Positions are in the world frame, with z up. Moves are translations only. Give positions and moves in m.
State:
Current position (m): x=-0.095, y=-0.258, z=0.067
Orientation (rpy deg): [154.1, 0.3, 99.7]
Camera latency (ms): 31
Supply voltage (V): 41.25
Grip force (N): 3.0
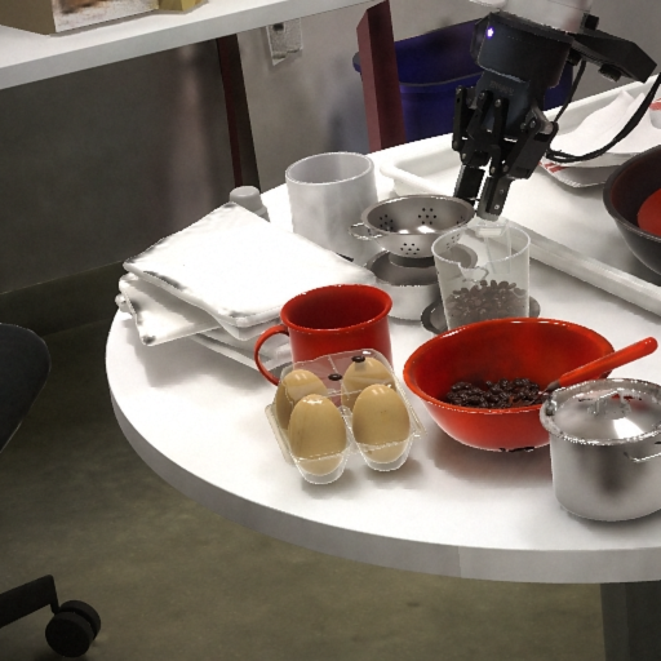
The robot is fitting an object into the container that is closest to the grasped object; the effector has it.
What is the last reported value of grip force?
3.0 N
